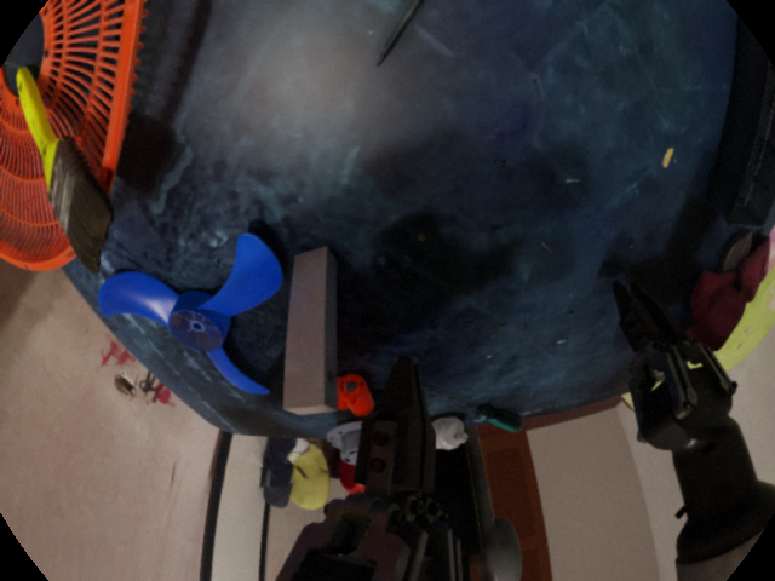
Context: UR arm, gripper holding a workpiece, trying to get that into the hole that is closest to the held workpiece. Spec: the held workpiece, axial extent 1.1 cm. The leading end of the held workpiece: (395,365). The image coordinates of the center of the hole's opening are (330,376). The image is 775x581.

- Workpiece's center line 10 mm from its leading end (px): (415,360)
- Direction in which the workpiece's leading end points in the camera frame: [-0.93, 0.31, 0.18]
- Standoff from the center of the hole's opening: 34.3 mm
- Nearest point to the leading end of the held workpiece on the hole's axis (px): (396,365)
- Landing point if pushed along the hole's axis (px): (329,376)
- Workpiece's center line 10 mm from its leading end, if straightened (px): (416,362)

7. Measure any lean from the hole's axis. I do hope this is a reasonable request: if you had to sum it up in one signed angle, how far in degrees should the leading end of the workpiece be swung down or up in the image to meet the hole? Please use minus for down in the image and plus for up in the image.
+5°

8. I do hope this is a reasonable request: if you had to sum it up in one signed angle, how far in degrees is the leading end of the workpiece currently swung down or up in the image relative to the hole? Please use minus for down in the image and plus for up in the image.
-5°

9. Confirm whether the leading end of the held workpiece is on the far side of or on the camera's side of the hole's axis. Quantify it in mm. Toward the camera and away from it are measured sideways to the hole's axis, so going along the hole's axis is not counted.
Camera's side, 1.6 mm
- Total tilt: 5 degrees
